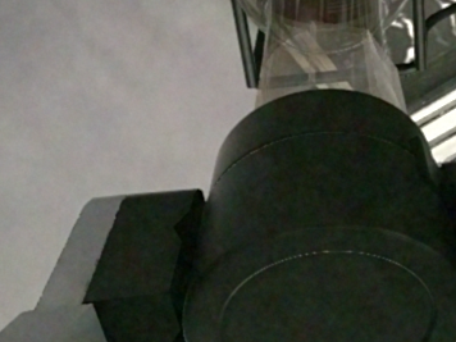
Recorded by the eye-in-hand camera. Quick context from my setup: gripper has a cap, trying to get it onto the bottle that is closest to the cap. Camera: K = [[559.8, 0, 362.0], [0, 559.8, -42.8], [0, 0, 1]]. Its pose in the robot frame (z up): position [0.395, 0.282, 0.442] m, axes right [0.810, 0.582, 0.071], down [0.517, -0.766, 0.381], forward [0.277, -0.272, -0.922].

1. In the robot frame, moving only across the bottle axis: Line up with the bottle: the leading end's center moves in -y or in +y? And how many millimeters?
3.4 mm -y
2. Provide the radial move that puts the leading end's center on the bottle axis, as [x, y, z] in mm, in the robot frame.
[3.1, -3.4, 0.0]
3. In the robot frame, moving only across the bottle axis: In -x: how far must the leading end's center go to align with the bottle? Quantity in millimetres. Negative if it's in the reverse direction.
-3.1
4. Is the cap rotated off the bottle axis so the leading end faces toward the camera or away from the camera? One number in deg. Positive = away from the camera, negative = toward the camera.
-2
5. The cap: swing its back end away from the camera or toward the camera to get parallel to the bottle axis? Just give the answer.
Toward
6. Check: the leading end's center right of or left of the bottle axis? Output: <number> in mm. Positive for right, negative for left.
-0.5
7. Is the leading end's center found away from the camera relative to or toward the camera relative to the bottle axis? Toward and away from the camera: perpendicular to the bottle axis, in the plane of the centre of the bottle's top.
Toward
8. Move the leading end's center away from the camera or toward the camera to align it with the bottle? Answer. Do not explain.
Away
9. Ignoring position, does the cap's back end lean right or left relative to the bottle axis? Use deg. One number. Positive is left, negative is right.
0
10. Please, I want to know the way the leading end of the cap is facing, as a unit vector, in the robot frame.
[-0.03, 0.03, -1.00]
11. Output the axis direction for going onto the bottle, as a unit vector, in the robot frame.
[0.00, 0.00, -1.00]
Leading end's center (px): (325, 173)
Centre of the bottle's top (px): (328, 148)
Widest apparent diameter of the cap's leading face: 218 px
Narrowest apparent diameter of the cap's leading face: 161 px
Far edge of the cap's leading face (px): (326, 248)
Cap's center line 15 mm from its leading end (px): (327, 263)
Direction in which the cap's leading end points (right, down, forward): [-0.08, -0.42, 0.90]
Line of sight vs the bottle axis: 41°
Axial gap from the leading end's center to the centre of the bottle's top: 10.8 mm
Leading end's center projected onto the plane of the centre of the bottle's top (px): (324, 127)
